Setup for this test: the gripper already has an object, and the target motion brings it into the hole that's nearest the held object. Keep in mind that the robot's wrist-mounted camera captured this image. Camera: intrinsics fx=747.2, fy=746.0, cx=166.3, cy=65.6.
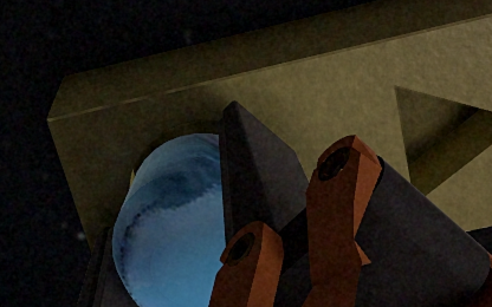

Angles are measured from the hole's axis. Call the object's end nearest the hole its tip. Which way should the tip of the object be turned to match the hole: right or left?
Left
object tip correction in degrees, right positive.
-7
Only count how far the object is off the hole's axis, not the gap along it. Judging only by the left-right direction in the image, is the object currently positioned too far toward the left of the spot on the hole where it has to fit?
Yes
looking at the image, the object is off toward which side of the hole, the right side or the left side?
the left side
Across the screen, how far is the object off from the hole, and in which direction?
0.6 mm to the left
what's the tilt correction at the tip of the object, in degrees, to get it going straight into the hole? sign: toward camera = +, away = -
+6°
